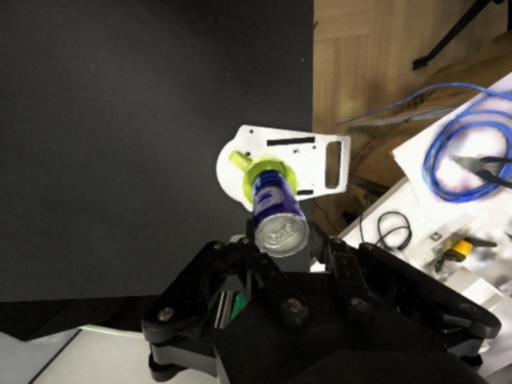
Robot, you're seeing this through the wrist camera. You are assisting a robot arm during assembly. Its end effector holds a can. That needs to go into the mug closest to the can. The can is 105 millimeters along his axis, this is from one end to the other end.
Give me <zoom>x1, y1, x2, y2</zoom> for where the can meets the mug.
<zoom>200, 110, 340, 250</zoom>
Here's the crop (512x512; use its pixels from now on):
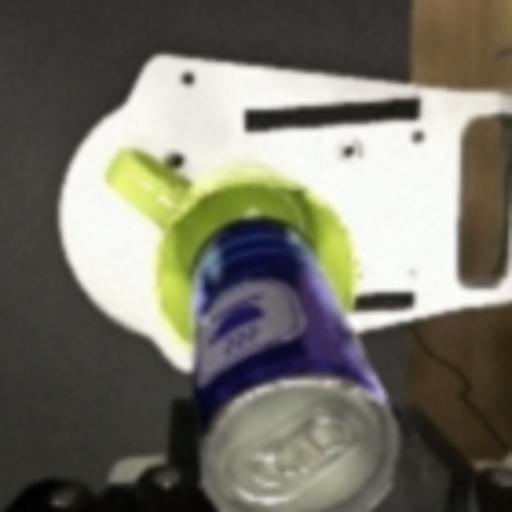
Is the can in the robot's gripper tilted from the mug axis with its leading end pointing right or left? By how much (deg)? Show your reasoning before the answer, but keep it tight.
Leading end at [255, 278]
50 mm back along its center line: [271, 346]
If it were straight, that would be at [264, 317]
The difference has a component of 8.4 px right
At about 3.11 px/mm, that's 8.4 / 3.11 = 2.7 mm
Its rear end leans asin(2.7 / 50) = 3° that way, so its leading end points left
Answer: left, 3°
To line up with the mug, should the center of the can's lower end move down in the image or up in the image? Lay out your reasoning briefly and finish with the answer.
Leading end at [255, 278], mug at [255, 280]
Gap along the axis ≈ 11.7 mm
Pushed straight in, it lands at [253, 270]
Its miss has a component of 9.9 px up in the image
Scale that way ≈ 2.34 px/mm
Offset = 9.9 / 2.34 = 4.2 mm
Answer: down
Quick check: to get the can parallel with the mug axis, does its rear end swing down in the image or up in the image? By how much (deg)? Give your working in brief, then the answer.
Leading end at [255, 278]
50 mm back along its center line: [271, 346]
If it were straight, that would be at [264, 317]
The difference has a component of 29.5 px down in the image
At about 2.92 px/mm, that's 29.5 / 2.92 = 10.1 mm
Its rear end leans asin(10.1 / 50) = 12° that way, so its leading end points up in the image
Answer: up, 12°
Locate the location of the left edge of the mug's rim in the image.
[158, 280]
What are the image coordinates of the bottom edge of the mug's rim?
[253, 370]
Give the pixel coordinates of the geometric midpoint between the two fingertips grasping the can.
[290, 430]
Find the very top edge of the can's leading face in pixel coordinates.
[258, 216]
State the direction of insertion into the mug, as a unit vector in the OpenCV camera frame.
[0.02, -0.29, 0.96]
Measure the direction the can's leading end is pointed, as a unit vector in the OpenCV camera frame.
[-0.03, -0.47, 0.88]
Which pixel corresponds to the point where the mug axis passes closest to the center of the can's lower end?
[256, 288]
